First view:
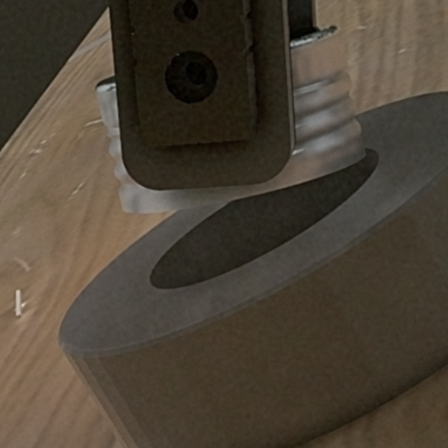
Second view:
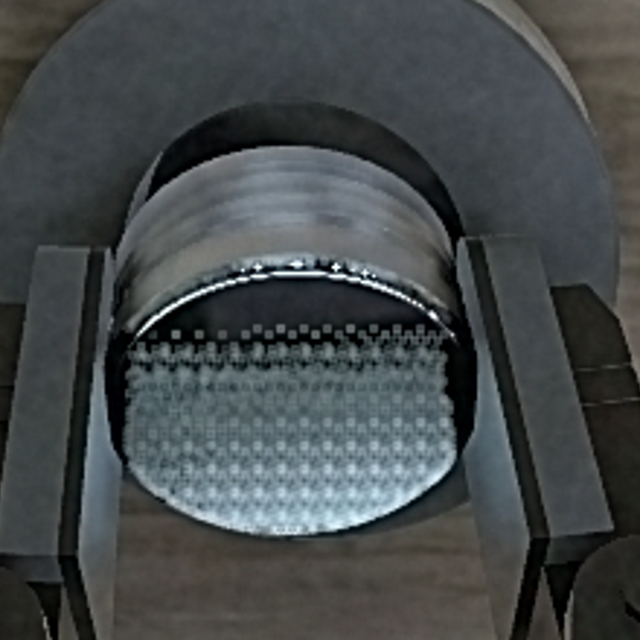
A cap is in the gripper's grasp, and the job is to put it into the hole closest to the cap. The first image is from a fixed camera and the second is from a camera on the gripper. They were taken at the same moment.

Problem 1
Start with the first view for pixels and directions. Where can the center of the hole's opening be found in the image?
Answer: [261, 217]
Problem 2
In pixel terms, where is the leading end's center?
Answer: [242, 181]
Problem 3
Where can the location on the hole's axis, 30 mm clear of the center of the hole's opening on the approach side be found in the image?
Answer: [158, 36]
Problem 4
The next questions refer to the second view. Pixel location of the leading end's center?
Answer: [285, 291]
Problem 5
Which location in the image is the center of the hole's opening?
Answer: [293, 267]
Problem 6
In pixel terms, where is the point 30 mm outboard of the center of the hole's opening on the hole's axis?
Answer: [253, 389]
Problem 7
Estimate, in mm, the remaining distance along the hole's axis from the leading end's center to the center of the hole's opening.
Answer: 6.1 mm
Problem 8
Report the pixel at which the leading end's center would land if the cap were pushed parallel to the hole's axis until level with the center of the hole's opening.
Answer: [291, 269]
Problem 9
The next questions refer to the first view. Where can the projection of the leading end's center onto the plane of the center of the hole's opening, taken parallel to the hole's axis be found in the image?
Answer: [263, 217]
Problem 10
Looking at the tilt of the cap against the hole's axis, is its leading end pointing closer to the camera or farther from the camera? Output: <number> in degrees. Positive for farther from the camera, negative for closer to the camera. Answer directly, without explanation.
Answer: -5.3
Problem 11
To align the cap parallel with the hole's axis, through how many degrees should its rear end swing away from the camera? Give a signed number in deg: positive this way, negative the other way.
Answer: -5.3
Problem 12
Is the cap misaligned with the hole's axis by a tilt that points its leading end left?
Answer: yes
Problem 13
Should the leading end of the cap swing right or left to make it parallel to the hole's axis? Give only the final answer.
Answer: right
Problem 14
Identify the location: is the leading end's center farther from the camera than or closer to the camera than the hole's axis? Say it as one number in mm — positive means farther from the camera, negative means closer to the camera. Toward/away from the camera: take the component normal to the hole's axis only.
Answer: -0.2
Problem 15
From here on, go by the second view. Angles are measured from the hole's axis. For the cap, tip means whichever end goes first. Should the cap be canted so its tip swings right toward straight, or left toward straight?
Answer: Right
